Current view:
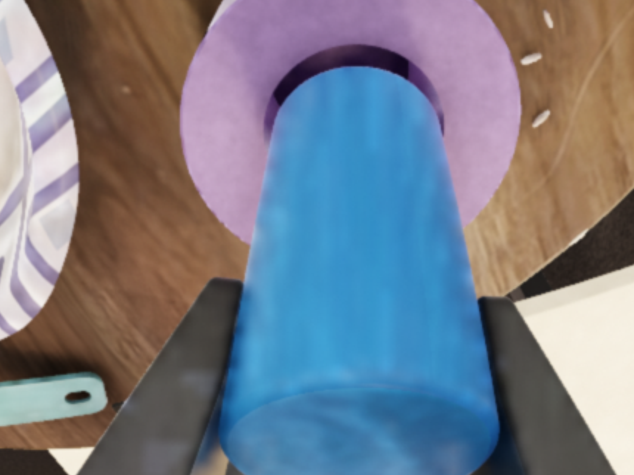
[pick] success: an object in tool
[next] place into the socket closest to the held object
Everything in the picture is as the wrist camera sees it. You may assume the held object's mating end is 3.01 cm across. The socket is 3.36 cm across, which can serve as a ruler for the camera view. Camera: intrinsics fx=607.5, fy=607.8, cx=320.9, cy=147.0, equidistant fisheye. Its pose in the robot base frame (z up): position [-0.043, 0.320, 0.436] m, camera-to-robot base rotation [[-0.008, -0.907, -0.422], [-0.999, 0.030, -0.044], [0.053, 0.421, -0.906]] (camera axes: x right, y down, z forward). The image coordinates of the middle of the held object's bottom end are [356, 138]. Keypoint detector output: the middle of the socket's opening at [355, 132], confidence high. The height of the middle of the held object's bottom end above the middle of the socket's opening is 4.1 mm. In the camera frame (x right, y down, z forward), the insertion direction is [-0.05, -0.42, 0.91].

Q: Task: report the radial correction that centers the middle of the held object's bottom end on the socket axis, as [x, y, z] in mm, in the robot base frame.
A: [-0.5, -0.1, 0.0]

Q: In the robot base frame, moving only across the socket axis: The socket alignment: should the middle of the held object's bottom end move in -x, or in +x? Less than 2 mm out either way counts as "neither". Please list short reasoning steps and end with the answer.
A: Move right ≈ 0.0 mm, along [0.24, -0.97, 0.00]
Move away from the camera ≈ 0.5 mm, along [-0.97, -0.24, 0.00]
x: 0.0 × 0.24 + 0.5 × -0.97 = -0.5 mm
=> neither

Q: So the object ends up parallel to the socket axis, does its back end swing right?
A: yes

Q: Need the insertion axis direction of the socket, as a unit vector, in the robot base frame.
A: [0.00, 0.00, -1.00]

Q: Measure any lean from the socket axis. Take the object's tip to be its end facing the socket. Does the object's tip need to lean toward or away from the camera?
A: It needs to lean away from the camera.

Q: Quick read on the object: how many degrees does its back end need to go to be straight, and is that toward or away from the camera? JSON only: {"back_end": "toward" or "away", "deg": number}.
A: {"back_end": "toward", "deg": 8}
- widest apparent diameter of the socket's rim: 181 px
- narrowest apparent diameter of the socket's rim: 165 px
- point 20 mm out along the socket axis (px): [368, 184]
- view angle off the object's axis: 34°
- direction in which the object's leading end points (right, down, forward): [0.03, -0.57, 0.82]
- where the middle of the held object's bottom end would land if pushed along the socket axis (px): [354, 129]
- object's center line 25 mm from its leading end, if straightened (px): [375, 211]
